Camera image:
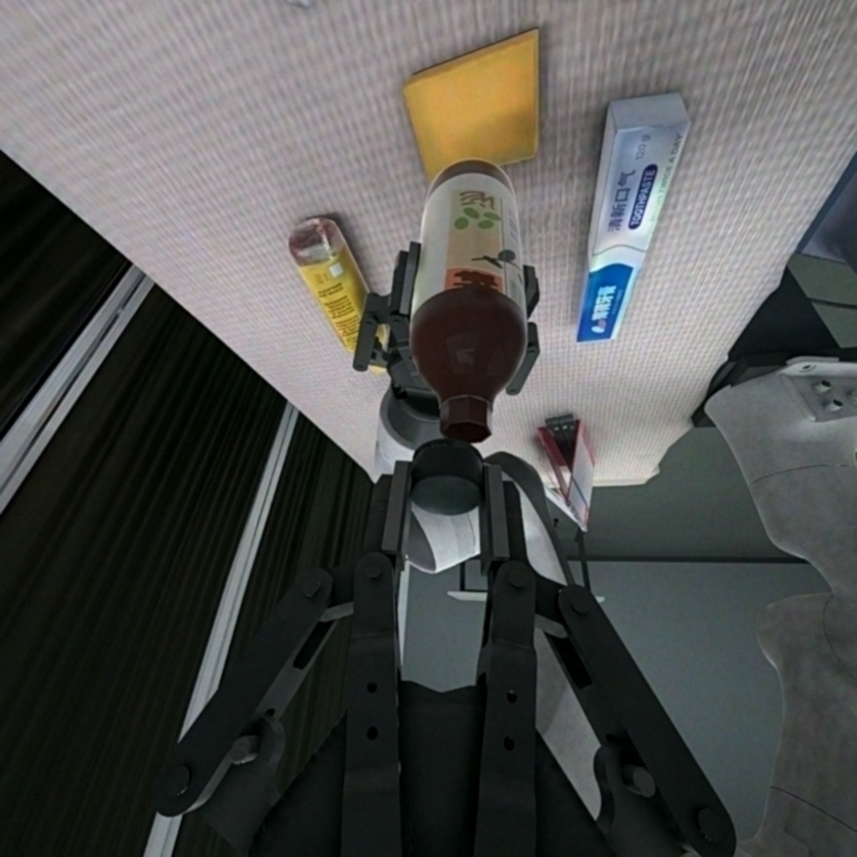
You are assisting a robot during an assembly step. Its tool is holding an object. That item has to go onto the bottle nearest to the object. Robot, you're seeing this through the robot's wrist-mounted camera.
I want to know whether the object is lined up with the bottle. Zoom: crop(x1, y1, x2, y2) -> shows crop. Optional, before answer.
crop(350, 350, 520, 520)
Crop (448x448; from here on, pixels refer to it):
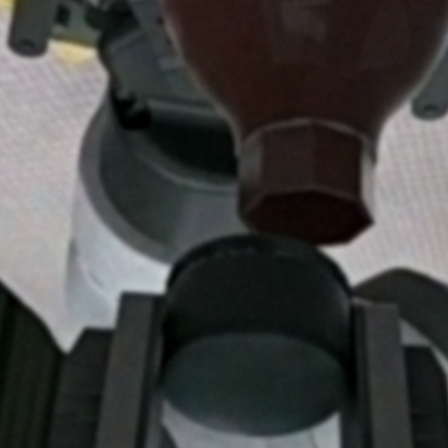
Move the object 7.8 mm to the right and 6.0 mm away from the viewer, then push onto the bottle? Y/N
No. Tilt the object's rear end 15 deg away from the viewer, pivoting on its leading end. Then make that move, and guide it straight on.
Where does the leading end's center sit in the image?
(257, 295)
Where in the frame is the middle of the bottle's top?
(305, 219)
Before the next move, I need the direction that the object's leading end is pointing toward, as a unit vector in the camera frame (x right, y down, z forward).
[0.07, -0.72, 0.69]
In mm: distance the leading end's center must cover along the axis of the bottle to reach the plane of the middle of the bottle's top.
17.2 mm
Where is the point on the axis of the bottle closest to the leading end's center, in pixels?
(305, 312)
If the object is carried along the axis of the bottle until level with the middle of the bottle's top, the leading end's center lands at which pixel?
(260, 201)
